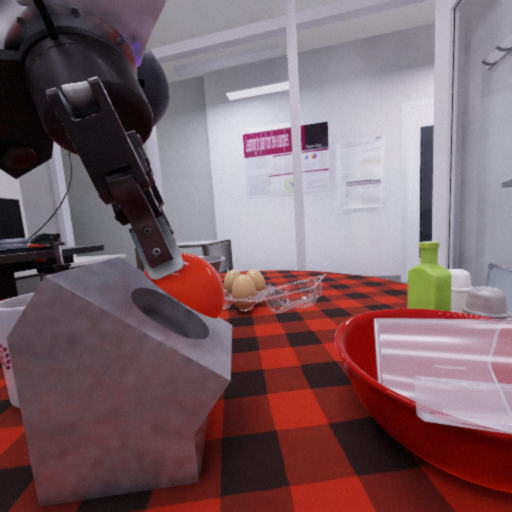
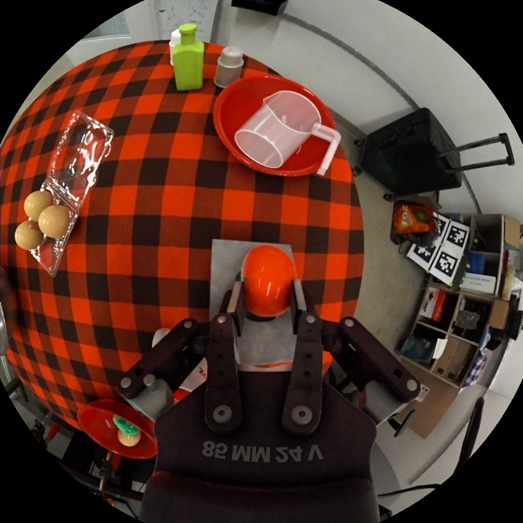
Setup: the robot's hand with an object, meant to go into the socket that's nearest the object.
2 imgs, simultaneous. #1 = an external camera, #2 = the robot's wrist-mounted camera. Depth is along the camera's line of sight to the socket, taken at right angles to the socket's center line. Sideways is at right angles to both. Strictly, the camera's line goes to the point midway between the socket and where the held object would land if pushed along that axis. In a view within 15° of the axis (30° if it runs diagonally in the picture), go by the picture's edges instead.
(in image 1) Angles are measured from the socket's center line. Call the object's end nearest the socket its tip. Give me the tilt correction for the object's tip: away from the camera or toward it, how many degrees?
Away from the camera, 8°

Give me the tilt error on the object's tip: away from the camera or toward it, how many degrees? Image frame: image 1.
Toward the camera, 8°

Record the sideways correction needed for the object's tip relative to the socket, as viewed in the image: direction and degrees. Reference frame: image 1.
Right, 2°

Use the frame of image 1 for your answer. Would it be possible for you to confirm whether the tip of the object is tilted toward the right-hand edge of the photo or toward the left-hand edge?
It is tilted toward the left-hand edge.

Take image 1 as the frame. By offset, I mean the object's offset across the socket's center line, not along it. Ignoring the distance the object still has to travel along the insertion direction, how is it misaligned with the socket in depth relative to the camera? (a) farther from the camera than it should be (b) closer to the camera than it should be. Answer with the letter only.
b

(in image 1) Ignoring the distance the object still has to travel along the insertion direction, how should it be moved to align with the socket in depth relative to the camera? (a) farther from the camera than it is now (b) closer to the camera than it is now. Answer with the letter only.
a

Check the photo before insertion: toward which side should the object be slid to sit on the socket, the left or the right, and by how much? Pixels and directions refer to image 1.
The right, 1 mm
